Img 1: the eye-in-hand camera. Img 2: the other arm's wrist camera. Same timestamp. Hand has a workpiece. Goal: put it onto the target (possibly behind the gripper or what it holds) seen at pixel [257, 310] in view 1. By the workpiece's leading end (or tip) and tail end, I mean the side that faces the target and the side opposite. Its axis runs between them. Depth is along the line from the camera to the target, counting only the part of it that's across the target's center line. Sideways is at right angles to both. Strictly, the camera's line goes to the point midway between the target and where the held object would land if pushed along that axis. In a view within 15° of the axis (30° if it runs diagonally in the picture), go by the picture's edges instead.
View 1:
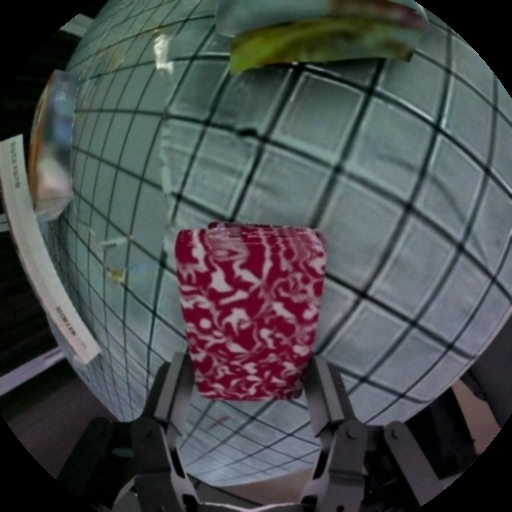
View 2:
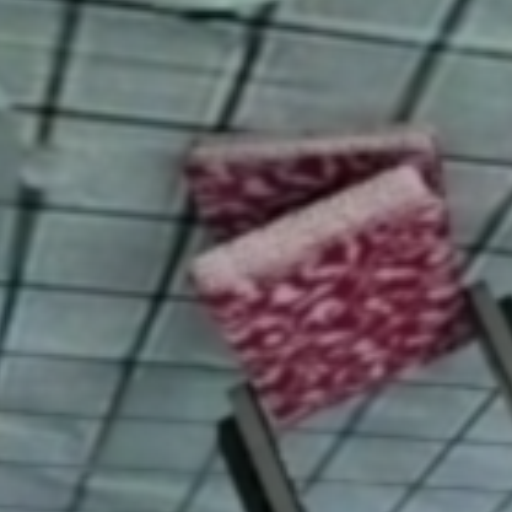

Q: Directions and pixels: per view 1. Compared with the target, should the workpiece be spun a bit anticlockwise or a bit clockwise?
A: clockwise

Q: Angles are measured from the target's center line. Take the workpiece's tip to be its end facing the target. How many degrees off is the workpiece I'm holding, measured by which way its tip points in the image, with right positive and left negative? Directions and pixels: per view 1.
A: -18.3°

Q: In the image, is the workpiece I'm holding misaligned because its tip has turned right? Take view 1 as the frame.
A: No

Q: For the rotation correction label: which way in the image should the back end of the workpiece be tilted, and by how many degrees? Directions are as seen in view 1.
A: Left, 18.3°
